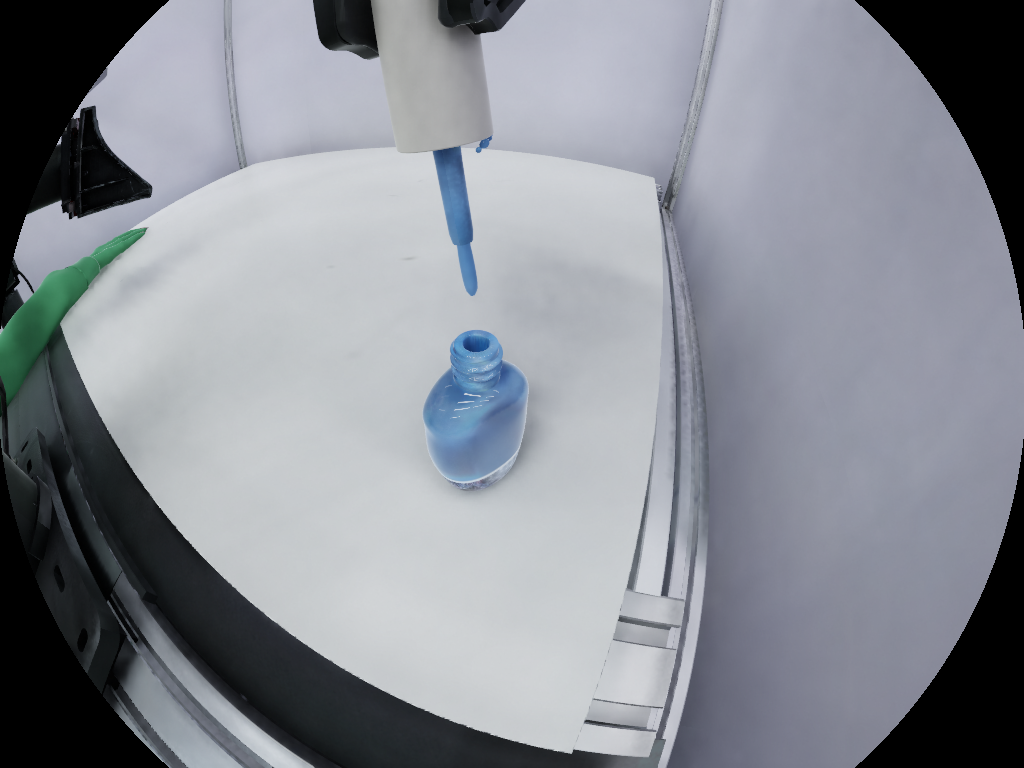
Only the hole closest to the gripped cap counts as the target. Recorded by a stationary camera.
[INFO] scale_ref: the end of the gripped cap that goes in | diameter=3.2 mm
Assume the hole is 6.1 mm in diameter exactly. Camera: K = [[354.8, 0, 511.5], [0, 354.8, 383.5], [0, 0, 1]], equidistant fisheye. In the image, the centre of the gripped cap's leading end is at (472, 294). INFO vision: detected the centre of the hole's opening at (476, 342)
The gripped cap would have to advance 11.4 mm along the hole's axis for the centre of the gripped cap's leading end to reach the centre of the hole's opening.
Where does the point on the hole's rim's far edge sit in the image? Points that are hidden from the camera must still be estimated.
(476, 334)
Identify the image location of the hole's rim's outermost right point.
(489, 342)
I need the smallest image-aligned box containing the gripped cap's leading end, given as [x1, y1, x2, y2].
[466, 290, 478, 297]
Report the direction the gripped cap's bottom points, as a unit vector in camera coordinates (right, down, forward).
[0.08, 0.63, 0.78]
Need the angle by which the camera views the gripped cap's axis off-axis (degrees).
54 deg
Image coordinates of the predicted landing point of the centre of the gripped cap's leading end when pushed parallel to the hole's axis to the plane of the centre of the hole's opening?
(473, 334)
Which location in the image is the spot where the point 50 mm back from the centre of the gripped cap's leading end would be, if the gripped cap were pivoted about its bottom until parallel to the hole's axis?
(477, 53)
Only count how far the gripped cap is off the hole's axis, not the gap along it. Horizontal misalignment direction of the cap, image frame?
left
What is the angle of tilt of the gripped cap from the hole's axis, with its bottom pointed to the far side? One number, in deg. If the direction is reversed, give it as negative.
+4
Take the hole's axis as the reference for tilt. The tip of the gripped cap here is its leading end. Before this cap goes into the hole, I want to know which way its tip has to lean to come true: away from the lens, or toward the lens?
Toward the lens
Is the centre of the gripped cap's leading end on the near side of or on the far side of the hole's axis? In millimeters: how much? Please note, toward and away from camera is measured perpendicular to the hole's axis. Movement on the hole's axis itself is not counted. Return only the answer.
Far side, 3 mm
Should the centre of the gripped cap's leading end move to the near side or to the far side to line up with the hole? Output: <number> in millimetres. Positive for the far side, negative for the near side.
-3
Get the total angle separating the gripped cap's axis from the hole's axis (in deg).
9 deg
